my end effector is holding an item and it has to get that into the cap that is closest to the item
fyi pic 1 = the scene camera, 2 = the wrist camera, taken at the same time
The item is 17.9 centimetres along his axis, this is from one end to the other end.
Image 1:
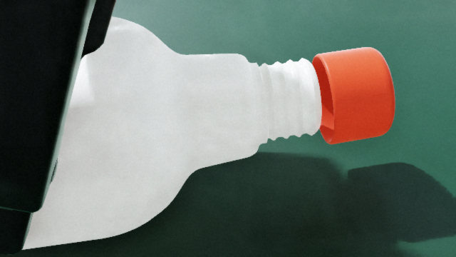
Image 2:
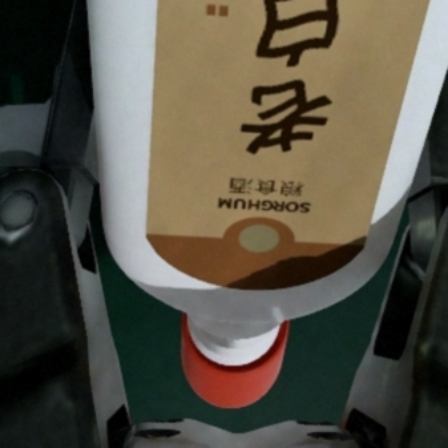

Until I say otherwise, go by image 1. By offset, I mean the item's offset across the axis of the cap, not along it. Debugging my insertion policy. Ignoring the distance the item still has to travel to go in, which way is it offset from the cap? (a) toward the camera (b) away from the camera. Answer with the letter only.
a

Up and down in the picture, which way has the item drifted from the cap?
Up
